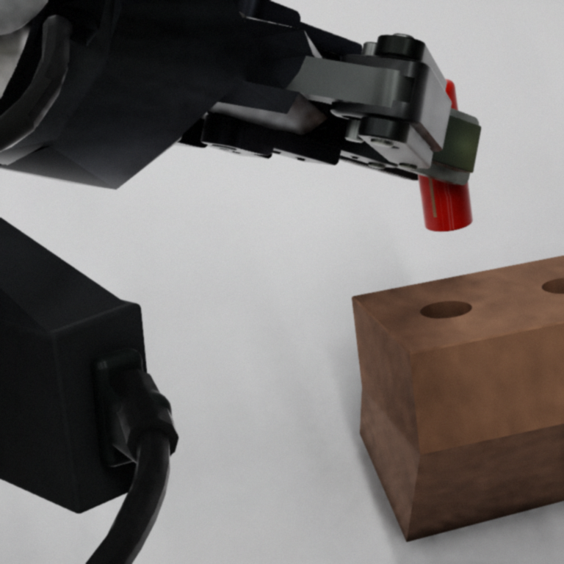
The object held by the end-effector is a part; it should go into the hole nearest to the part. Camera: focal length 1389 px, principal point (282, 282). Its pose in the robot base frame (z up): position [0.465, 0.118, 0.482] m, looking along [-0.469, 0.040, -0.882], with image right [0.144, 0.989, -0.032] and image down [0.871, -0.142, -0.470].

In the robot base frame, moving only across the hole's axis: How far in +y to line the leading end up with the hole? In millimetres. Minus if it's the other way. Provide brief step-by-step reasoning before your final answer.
Move right ≈ -3.5 mm, along [0.12, 0.99, 0.12]
Move away from the camera ≈ -10.1 mm, along [-0.70, 0.17, -0.70]
y: -3.5 × 0.99 + -10.1 × 0.17 = -5.2 mm
So: -5.2
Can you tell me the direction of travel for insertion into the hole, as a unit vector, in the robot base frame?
[0.71, 0.00, -0.71]
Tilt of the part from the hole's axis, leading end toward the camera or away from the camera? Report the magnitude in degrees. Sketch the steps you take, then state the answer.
Leading end at (448, 223)
10 mm back along its center line: (445, 194)
If it were straight, that would be at (446, 193)
The difference has a component of 0.4 px toward the camera
At about 0.77 px/mm, that's 0.4 / 0.77 = 0.5 mm
Its back end leans asin(0.5 / 10) = 3° that way, so its leading end points away from the camera
So: Away, 3°
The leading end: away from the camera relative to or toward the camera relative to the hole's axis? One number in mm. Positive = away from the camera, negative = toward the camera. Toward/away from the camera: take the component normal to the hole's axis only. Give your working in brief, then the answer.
Leading end at (448, 223), hole at (445, 309)
Gap along the axis ≈ 25.2 mm
Pushed straight in, it lands at (455, 298)
Its miss has a component of 10.1 px away from the camera
Scale that way ≈ 1.0 px/mm
Offset = 10.1 / 1.0 = 10.1 mm
So: 10.1
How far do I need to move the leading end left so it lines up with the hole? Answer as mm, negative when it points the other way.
3.5
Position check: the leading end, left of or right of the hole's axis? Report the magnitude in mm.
Right, 3.5 mm
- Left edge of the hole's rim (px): (419, 312)
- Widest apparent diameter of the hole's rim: 52 px
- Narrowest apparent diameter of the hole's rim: 17 px
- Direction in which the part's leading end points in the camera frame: [0.17, 0.93, 0.33]
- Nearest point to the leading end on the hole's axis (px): (438, 233)
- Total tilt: 3°
